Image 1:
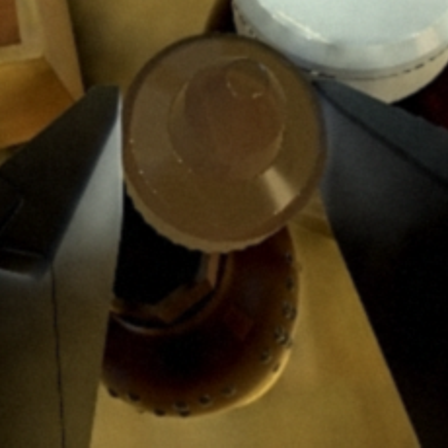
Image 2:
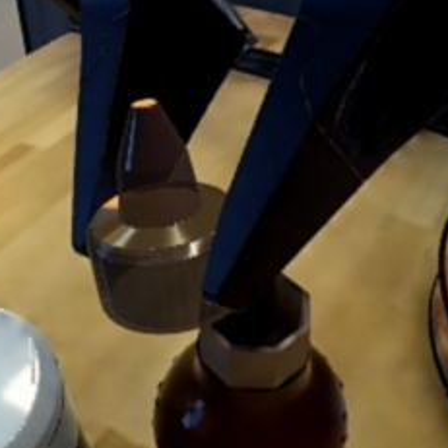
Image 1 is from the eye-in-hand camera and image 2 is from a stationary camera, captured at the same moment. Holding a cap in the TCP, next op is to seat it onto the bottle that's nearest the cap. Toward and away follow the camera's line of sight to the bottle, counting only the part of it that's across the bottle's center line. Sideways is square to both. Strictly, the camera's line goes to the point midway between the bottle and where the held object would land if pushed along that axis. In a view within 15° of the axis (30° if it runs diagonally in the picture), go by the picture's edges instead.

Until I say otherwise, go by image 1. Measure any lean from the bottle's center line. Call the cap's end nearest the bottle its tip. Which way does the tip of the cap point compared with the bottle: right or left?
Left
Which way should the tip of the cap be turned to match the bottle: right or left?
Right
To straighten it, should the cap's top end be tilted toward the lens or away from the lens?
Away from the lens, 10 degrees.
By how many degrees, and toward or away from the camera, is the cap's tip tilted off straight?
10 degrees, away from the camera.
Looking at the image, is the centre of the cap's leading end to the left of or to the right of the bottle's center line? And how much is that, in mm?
Right, 16.2 mm
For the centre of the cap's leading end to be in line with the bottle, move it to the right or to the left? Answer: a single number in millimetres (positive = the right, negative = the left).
-16.2
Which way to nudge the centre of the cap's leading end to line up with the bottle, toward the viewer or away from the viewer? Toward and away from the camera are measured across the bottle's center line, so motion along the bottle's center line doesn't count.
Toward
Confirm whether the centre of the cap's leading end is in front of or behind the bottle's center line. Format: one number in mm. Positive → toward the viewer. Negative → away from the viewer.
-3.6
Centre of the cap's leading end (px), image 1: (213, 152)
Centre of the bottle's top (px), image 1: (143, 233)
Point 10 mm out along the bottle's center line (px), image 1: (131, 219)
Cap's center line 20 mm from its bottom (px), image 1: (227, 121)
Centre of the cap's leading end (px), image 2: (174, 287)
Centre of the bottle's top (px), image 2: (255, 308)
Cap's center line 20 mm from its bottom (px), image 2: (159, 199)
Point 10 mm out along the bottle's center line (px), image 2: (256, 274)
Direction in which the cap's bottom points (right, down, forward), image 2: [0.07, 0.79, 0.61]
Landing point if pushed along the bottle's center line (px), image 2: (176, 311)
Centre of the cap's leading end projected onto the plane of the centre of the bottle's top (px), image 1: (217, 166)
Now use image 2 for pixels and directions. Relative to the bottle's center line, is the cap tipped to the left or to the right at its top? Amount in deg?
Left, 5°
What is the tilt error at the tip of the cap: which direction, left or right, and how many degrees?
Right, 5°
